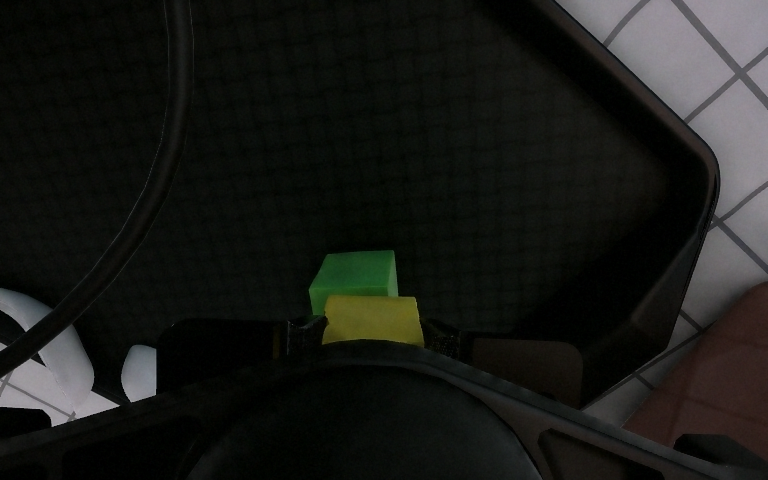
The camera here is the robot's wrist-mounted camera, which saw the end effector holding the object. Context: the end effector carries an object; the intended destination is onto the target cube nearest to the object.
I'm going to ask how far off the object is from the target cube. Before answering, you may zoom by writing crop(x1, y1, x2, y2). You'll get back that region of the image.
crop(280, 200, 540, 460)
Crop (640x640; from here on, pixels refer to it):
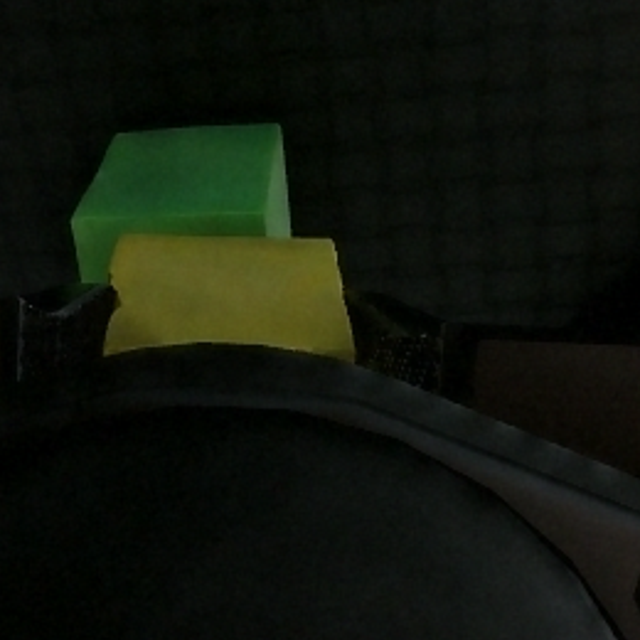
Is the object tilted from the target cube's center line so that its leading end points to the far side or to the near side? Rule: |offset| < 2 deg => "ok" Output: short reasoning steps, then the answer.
If it were straight, the object would be seen about 39° from end-on
It's seen about 29° from end-on
Its rear end leans 39 - 29 = 10° to the near side, so its leading end points to the far side
So: Far side
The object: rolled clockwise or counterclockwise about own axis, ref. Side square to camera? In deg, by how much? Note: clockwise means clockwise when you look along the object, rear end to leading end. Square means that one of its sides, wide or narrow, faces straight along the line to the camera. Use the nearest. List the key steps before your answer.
Across its leading end, its midline runs from [119, 322] to [329, 326]
Square to the camera, that would run from [119, 322] to [329, 326]
So it's rolled about 0°
So: 0 deg
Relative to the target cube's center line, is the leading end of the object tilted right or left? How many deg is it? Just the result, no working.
Left, 4 deg
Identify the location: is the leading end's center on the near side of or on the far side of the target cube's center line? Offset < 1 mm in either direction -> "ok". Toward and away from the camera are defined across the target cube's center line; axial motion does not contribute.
Near side
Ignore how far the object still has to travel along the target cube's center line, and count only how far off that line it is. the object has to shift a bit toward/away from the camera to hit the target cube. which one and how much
away, 4.5 mm
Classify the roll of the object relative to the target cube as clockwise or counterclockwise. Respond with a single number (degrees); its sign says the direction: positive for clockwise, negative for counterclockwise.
7
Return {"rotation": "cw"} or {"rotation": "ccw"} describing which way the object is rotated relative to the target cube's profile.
{"rotation": "cw"}
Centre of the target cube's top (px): [177, 299]
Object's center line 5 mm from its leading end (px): [224, 340]
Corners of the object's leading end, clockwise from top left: [119, 230], [335, 235], [323, 412], [120, 408]
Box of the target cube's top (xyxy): [66, 214, 281, 375]
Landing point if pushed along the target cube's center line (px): [231, 290]
